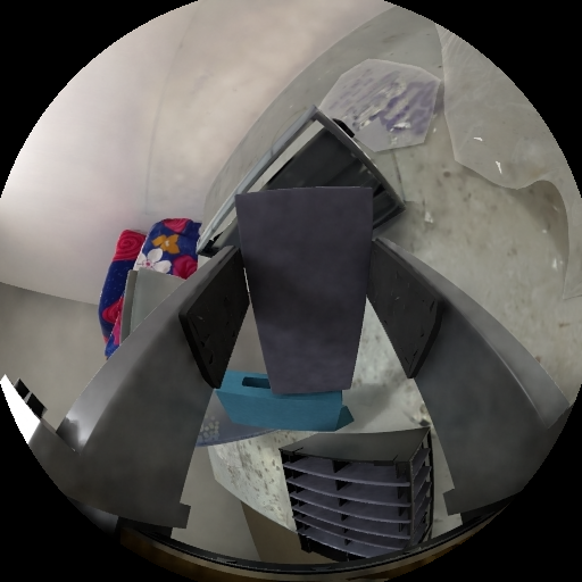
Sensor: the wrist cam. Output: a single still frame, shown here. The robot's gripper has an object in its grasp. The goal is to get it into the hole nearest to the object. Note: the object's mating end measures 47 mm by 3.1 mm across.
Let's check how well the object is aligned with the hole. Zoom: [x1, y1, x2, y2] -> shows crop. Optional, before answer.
[150, 110, 510, 470]
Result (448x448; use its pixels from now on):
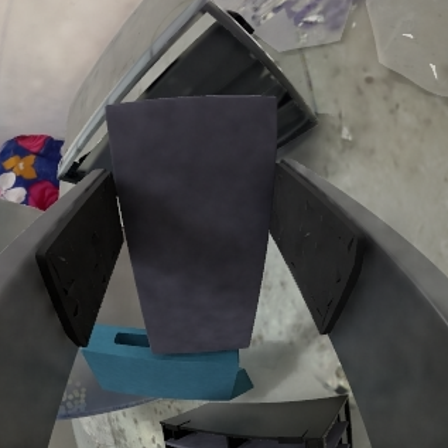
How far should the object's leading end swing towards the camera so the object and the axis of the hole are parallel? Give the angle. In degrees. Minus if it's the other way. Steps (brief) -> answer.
If it were straight, the object would be seen about 34° from end-on
It's seen about 33° from end-on
Its rear end leans 34 - 33 = 1° towards the camera, so its leading end points away from the camera
So: 1
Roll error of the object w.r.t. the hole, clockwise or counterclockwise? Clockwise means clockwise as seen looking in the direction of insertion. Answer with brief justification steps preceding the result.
Across its leading end, its midline runs from x=152, y=352 to x=248, y=346
Matched to the hole, that would run from x=152, y=348 to x=249, y=350
So it's rolled about 6° counterclockwise
So: counterclockwise
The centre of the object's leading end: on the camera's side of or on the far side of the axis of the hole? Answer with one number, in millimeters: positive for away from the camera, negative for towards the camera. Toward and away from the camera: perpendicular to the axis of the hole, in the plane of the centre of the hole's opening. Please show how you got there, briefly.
Leading end at x=200, y=350, hole at x=163, y=342
Gap along the axis ≈ 3.3 mm
Pushed straight in, it lands at x=200, y=354
Its miss has a component of 14.9 px towards the camera
Scale that way ≈ 1.6 px/mm
Offset = 14.9 / 1.6 = 9.3 mm
So: -9.3
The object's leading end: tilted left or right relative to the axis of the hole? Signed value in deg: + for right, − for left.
1
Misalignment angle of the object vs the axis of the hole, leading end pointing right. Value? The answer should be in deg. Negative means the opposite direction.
1
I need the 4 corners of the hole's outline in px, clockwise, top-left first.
x=117, y=331, x=215, y=337, x=215, y=350, x=113, y=343
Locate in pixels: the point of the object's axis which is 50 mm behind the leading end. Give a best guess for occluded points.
x=199, y=271
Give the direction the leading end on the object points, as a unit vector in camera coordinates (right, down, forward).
[0.07, 0.87, 0.49]
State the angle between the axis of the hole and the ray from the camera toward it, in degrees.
36 deg
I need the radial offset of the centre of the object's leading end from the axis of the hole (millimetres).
20.2 mm
